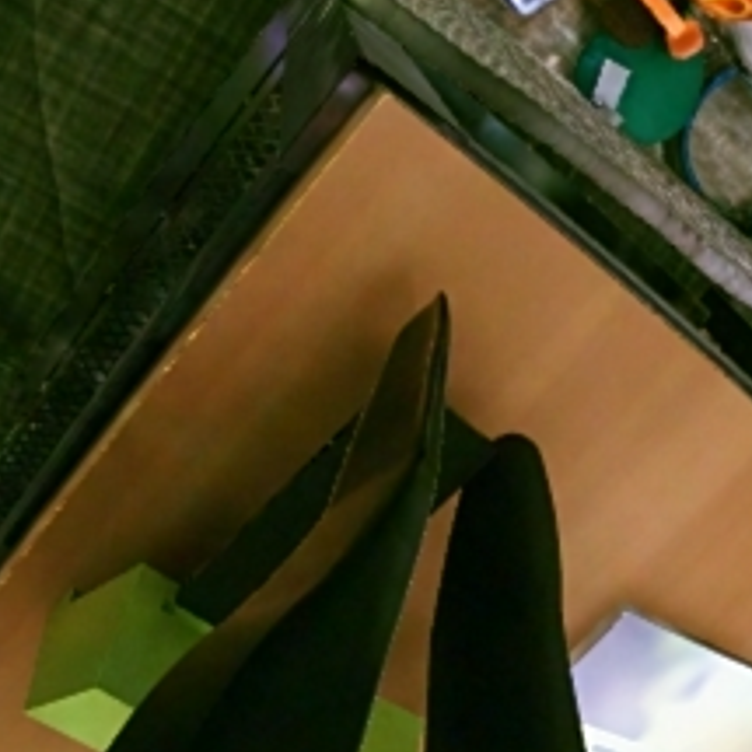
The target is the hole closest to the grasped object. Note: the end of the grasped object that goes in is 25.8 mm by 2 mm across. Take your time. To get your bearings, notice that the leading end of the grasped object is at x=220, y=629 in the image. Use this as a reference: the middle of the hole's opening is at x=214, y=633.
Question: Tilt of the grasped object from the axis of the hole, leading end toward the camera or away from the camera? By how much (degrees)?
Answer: Toward, 20 degrees

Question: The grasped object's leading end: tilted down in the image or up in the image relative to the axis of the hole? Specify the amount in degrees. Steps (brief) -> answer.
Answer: Leading end at x=220, y=629
50 mm back along its center line: x=388, y=472
If it were straight, that would be at x=384, y=559
The difference has a component of 81.3 px up in the image
At about 5.63 px/mm, that's 81.3 / 5.63 = 14.4 mm
Its tail end leans asin(14.4 / 50) = 17° that way, so its leading end points down in the image
So: Down, 17 degrees

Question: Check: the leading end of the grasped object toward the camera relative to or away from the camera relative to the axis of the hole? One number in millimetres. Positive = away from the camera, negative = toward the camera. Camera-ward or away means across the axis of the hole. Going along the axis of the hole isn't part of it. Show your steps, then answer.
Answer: Leading end at x=220, y=629, hole at x=214, y=633
Gap along the axis ≈ 2.0 mm
Pushed straight in, it lands at x=215, y=631
Its miss has a component of 1.5 px away from the camera
Scale that way ≈ 3.89 px/mm
Offset = 1.5 / 3.89 = 0.4 mm
So: +0.4
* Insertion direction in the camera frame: [-0.61, 0.49, 0.62]
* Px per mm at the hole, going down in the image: 4.8
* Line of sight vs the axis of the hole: 36 degrees
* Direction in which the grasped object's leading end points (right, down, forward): [-0.66, 0.71, 0.25]
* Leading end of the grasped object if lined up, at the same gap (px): x=219, y=631
